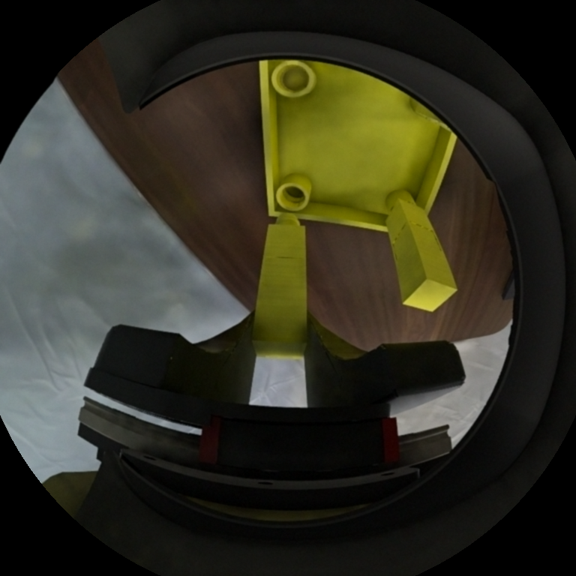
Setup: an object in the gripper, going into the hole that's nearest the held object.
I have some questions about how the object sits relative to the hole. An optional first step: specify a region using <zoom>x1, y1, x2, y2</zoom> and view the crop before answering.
<zoom>230, 140, 380, 290</zoom>
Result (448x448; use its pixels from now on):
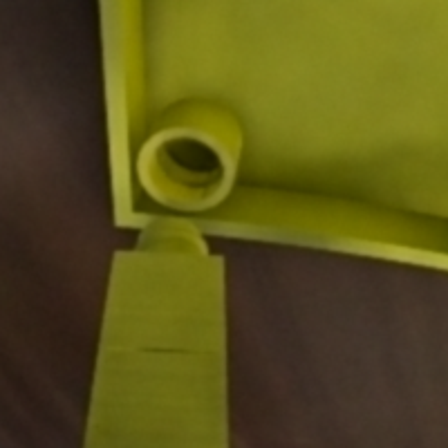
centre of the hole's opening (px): (185, 170)
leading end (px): (170, 241)
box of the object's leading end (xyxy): [138, 215, 203, 266]
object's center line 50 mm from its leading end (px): (162, 355)
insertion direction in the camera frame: [0.18, -0.79, 0.59]
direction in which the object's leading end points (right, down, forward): [0.04, -0.81, 0.58]
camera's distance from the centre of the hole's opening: 21.6 cm
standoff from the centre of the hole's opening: 1.98 cm
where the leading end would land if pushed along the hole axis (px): (180, 209)

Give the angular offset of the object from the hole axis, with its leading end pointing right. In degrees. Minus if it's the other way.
-8

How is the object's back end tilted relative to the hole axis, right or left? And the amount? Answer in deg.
right, 8 degrees

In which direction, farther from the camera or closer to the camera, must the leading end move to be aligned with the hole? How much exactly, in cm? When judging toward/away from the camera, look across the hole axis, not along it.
closer, 1.52 cm

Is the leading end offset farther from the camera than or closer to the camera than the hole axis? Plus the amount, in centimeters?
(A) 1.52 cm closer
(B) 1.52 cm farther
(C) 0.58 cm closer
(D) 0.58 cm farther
B
